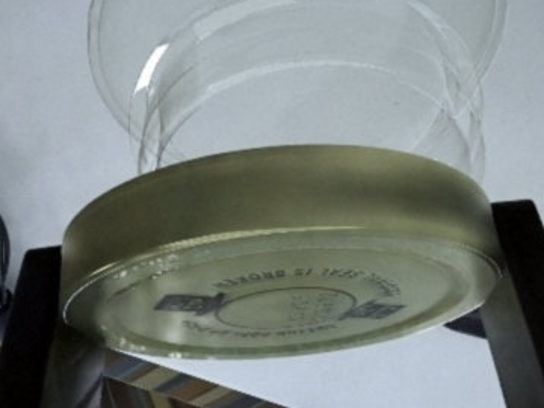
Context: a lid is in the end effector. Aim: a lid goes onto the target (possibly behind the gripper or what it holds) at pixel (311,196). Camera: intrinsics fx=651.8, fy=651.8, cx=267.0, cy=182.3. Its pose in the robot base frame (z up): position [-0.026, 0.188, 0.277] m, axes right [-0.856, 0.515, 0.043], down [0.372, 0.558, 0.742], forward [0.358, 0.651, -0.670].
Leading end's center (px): [277, 247]
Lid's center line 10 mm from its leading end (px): [283, 308]
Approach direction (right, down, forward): [-0.04, -0.74, 0.67]
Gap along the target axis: 10 mm
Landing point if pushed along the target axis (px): [274, 198]
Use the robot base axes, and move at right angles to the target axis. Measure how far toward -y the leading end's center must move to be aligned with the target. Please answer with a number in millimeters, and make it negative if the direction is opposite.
-3
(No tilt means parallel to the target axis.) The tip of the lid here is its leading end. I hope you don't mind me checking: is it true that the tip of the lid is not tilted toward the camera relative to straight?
No
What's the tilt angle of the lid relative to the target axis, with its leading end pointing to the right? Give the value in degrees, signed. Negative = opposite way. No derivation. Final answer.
-1
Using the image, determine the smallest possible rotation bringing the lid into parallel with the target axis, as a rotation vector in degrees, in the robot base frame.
[14, -6, 0]
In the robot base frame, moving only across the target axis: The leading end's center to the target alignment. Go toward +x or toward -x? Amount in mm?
-x, 6 mm
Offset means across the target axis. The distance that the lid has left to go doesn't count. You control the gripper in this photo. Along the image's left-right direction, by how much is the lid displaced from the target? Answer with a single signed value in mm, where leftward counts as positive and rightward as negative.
+6 mm
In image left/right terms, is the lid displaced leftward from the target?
Yes
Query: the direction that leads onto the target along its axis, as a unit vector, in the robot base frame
[0.00, 0.00, -1.00]
